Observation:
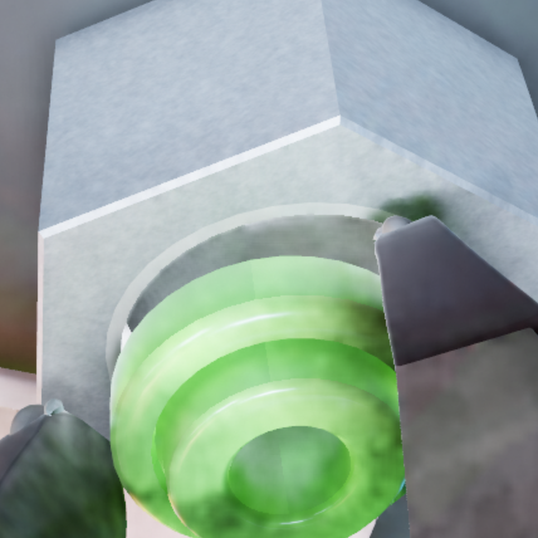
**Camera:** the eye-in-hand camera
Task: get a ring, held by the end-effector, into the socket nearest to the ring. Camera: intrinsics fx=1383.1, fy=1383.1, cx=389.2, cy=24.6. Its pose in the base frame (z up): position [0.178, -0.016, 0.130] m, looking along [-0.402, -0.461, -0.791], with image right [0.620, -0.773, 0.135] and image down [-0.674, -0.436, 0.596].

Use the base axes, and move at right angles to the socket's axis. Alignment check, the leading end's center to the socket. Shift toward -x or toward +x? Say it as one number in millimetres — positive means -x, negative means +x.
-1.9
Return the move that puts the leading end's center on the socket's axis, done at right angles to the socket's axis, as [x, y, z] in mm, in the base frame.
[1.9, -2.3, 0.0]
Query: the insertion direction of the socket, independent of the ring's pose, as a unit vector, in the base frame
[0.00, 0.00, -1.00]
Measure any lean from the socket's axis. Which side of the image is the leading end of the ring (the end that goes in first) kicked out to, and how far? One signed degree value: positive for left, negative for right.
3°
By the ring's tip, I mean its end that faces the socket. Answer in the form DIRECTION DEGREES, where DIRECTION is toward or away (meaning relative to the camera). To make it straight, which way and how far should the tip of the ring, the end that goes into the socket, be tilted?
toward 6
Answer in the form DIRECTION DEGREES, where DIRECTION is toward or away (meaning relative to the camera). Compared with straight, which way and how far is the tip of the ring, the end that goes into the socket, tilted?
away 6
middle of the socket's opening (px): (301, 345)
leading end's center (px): (275, 380)
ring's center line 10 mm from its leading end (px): (286, 453)
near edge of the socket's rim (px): (289, 215)
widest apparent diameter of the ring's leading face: 332 px
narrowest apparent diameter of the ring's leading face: 243 px
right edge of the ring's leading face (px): (439, 355)
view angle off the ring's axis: 45°
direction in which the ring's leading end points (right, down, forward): [-0.18, -0.50, 0.85]
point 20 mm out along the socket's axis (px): (318, 508)
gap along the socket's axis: 4.3 mm
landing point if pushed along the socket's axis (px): (273, 348)
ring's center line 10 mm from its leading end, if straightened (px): (283, 461)
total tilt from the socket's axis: 7°
